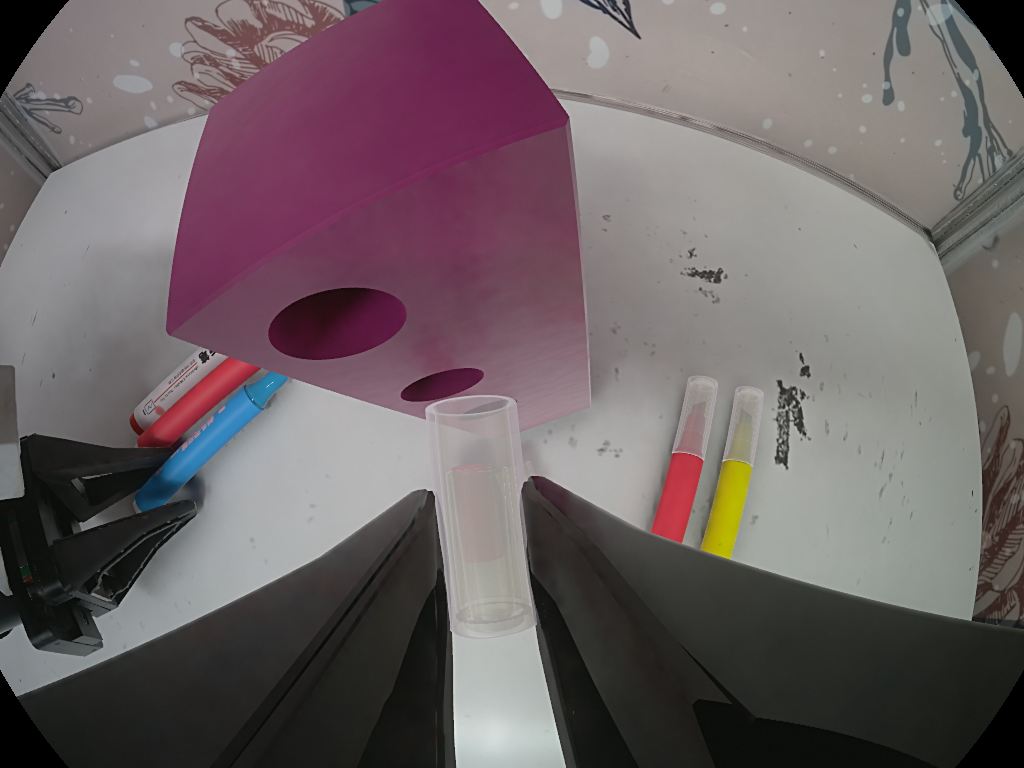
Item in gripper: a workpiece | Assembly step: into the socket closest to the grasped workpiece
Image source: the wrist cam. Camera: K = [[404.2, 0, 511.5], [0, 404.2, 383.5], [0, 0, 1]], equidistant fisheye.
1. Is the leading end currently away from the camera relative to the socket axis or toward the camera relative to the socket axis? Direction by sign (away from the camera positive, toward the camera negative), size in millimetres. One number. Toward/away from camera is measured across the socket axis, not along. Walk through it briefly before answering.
Leading end at (470, 406), socket at (442, 386)
Gap along the axis ≈ 7.3 mm
Pushed straight in, it lands at (459, 366)
Its miss has a component of 14.6 px toward the camera
Scale that way ≈ 1.72 px/mm
Offset = 14.6 / 1.72 = 8.5 mm
So: -8.5

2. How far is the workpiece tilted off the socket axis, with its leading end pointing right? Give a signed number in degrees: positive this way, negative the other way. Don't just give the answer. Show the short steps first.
Leading end at (470, 406)
30 mm back along its center line: (489, 587)
If it were straight, that would be at (526, 580)
The difference has a component of 36.7 px left
At about 6.25 px/mm, that's 36.7 / 6.25 = 5.9 mm
Its tail end leans asin(5.9 / 30) = 11° that way, so its leading end points right
So: 11

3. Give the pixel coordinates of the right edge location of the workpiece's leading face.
(516, 402)

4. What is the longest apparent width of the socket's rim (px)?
86 px

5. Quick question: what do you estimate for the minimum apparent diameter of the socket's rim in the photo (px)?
26 px

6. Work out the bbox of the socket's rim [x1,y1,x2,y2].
[400, 368, 483, 401]

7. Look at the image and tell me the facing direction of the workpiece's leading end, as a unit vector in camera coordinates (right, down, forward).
[-0.11, -0.96, 0.26]
